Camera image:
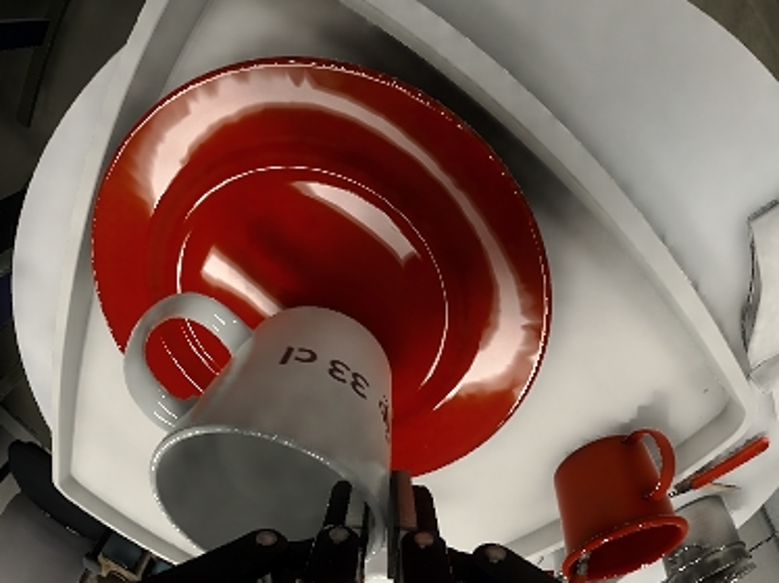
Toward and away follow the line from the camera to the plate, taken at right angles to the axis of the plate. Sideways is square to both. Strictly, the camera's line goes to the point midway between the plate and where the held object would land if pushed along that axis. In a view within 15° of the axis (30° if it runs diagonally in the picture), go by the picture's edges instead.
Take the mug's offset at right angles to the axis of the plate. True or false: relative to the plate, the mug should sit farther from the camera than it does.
False

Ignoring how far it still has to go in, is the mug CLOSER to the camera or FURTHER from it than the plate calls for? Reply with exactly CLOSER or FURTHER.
FURTHER

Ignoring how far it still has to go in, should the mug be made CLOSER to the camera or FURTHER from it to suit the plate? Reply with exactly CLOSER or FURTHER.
CLOSER

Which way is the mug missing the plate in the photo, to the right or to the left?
It's missing it to the right.

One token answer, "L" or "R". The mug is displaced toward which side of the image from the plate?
R

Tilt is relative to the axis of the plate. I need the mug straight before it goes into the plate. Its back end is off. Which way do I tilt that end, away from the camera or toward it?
Away from the camera.

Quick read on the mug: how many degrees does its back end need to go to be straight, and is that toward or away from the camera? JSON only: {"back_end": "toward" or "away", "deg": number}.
{"back_end": "away", "deg": 11.3}
